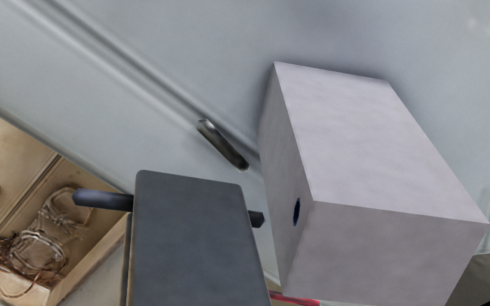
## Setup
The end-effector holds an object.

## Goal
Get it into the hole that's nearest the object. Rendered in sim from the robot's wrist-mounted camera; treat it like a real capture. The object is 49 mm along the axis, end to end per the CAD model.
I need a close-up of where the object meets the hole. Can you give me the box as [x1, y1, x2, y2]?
[230, 180, 330, 280]
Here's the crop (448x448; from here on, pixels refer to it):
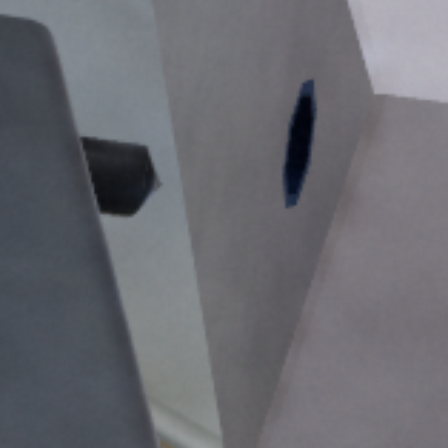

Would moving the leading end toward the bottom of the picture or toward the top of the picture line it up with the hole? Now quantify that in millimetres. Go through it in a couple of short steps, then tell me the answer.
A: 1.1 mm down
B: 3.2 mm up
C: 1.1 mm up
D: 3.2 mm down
Leading end at [161, 184], hole at [299, 143]
Gap along the axis ≈ 5.9 mm
Pushed straight in, it lands at [259, 196]
Its miss has a component of 57.1 px toward the bottom of the picture
Scale that way ≈ 17.71 px/mm
Offset = 57.1 / 17.71 = 3.2 mm
Answer: B

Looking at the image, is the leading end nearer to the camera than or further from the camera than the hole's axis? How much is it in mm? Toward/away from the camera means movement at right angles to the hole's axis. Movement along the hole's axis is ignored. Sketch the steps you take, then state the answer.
Leading end at [161, 184], hole at [299, 143]
Gap along the axis ≈ 5.9 mm
Pushed straight in, it lands at [259, 196]
Its miss has a component of 33.6 px further from the camera
Scale that way ≈ 4.56 px/mm
Offset = 33.6 / 4.56 = 7.4 mm
Answer: 7.4 mm further

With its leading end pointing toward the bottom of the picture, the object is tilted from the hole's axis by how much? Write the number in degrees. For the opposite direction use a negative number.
0

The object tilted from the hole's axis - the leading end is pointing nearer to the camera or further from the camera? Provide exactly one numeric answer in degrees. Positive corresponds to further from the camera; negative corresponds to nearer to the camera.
7

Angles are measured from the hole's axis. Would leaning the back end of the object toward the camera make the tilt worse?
Yes

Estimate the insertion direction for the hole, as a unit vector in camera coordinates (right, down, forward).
[0.98, 0.14, 0.16]

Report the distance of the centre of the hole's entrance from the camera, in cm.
13.1 cm

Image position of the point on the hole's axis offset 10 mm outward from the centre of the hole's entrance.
[123, 121]

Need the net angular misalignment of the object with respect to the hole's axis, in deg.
7
